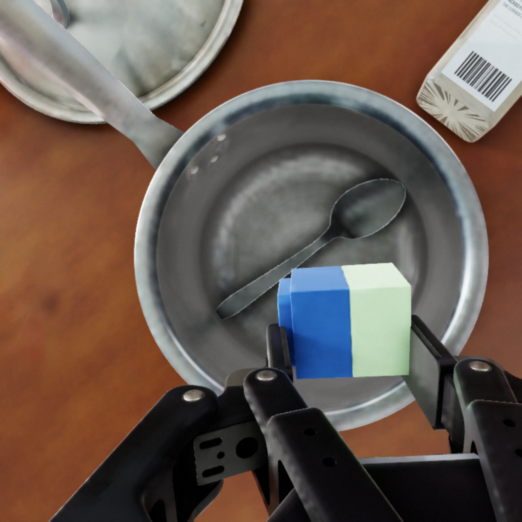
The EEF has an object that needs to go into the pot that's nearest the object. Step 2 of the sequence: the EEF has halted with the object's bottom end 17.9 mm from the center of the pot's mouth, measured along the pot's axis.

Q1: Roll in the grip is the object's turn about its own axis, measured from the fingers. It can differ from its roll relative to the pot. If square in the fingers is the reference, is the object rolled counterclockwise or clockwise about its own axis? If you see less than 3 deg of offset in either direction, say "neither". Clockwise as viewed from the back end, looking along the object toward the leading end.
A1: neither
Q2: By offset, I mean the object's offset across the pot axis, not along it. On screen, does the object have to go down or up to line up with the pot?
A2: Up
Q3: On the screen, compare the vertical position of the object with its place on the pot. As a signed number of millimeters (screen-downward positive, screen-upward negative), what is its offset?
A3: +18 mm
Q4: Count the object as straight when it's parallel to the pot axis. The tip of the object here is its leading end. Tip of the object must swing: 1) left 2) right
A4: 2
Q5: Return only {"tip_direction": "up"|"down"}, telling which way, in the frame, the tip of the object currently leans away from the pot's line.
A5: {"tip_direction": "up"}
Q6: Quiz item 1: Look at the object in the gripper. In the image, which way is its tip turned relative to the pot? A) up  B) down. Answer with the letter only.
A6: A
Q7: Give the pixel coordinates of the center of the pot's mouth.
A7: (300, 257)
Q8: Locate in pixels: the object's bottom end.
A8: (342, 303)
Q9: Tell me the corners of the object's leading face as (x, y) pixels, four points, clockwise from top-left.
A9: (291, 268), (391, 262), (393, 338), (296, 342)
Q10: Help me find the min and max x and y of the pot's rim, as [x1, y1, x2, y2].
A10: [148, 94, 470, 417]
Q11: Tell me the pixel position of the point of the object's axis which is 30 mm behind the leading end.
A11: (351, 332)
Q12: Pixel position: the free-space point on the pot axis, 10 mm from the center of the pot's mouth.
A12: (298, 257)
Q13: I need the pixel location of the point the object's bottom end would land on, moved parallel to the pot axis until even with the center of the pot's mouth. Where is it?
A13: (342, 299)
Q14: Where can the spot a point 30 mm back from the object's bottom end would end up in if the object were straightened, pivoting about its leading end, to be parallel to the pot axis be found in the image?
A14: (343, 313)
